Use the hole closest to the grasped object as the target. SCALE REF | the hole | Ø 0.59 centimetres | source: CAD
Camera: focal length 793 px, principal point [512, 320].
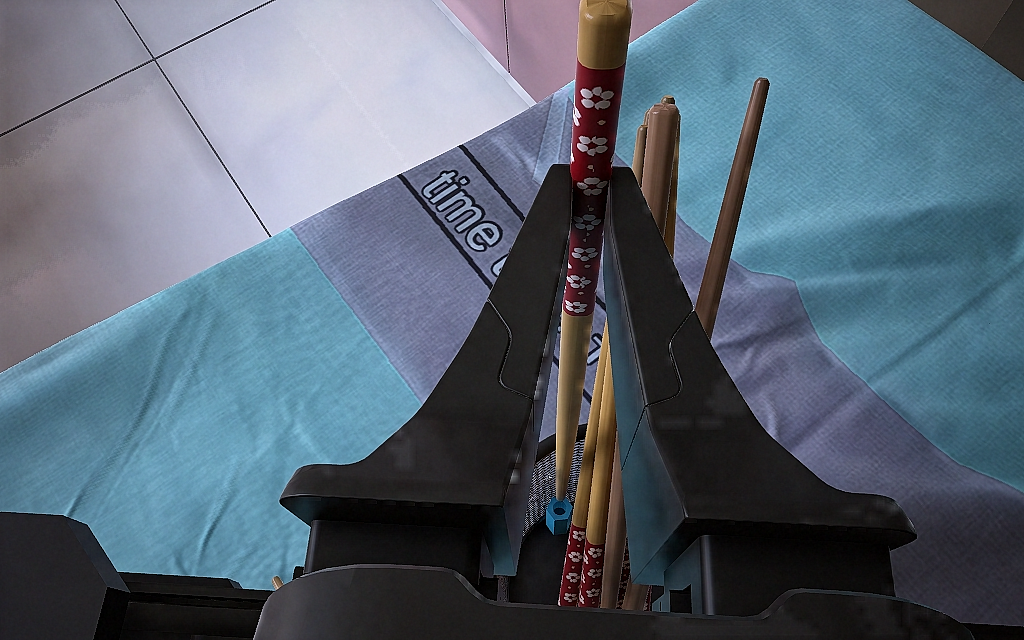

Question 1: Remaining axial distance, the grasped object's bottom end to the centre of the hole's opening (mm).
Hard to tell from nearly end-on: about 0 to 25 mm. A look from the side would settle it.
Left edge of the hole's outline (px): [552, 508]
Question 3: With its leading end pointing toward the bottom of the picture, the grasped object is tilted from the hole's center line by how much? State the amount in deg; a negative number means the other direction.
4.1
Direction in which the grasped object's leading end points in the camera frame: [0.03, 0.49, 0.87]
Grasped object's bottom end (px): [560, 497]
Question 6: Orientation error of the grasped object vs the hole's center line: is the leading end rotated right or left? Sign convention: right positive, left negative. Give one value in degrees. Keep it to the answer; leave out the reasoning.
-0.7
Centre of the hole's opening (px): [559, 508]
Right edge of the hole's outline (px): [566, 508]
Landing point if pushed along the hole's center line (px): [559, 506]
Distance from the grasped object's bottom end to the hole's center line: 0.5 mm
